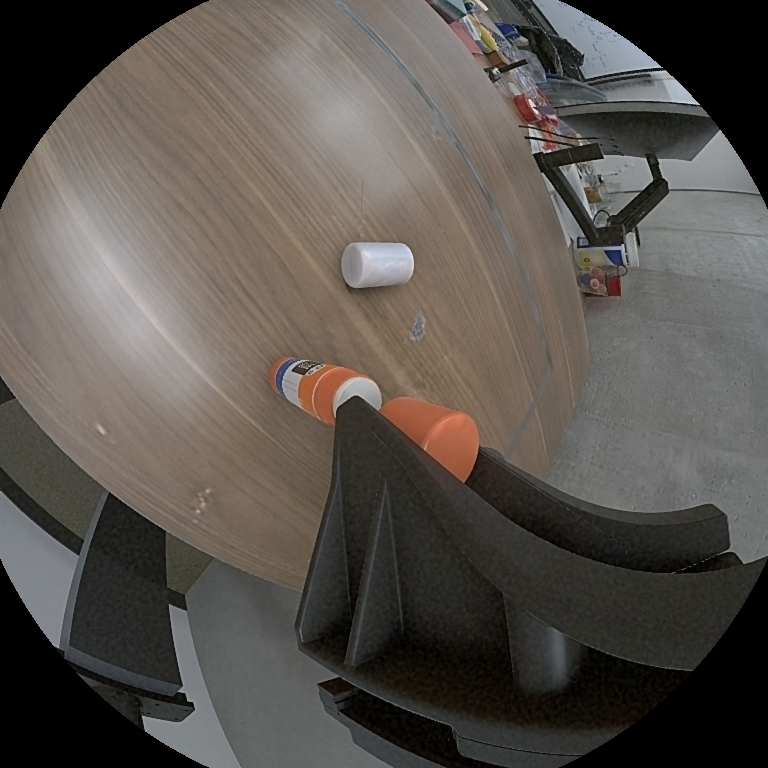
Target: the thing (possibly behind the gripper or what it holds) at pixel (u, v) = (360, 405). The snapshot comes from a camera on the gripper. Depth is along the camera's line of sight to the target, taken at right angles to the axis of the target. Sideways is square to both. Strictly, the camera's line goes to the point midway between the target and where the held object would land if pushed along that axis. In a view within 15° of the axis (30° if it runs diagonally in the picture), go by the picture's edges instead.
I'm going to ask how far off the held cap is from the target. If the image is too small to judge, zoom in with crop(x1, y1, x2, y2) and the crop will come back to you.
crop(290, 350, 480, 540)
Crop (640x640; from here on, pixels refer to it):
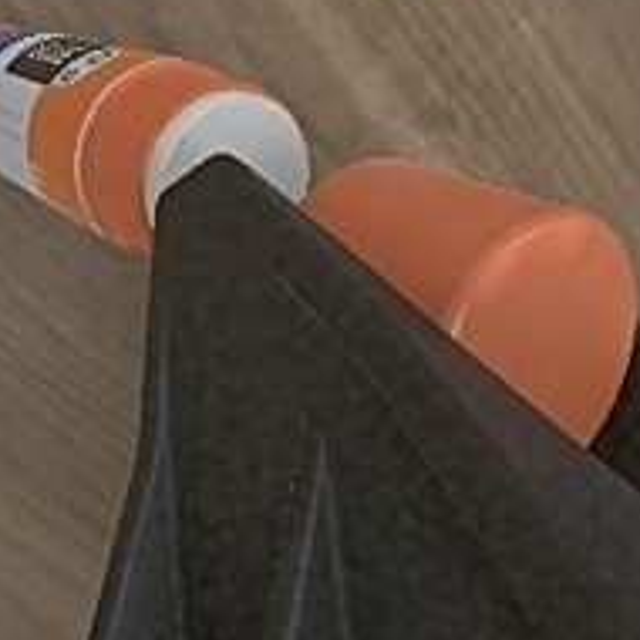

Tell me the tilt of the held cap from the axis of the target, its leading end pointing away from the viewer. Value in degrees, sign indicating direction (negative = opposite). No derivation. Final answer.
0

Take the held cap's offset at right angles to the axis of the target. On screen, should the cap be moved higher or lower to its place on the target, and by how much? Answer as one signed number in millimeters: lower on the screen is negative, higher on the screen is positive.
+5 mm

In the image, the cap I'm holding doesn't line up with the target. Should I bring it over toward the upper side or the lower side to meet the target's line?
upper

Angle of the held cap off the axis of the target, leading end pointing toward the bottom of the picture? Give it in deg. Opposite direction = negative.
0

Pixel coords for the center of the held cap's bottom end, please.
(366, 289)

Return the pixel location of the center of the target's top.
(237, 185)

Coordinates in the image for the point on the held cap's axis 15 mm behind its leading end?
(472, 336)

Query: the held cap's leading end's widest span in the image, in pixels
269

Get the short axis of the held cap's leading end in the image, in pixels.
195

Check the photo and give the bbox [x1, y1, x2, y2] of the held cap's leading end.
[253, 157, 463, 414]

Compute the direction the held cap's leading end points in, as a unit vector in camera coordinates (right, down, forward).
[-0.59, -0.15, 0.79]

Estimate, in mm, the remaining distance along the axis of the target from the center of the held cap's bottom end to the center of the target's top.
26 mm

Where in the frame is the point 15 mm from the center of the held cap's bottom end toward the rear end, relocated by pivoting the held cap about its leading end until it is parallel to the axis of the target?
(472, 335)

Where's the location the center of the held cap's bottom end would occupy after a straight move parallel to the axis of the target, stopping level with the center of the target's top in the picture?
(230, 229)

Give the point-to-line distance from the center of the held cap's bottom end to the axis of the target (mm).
5
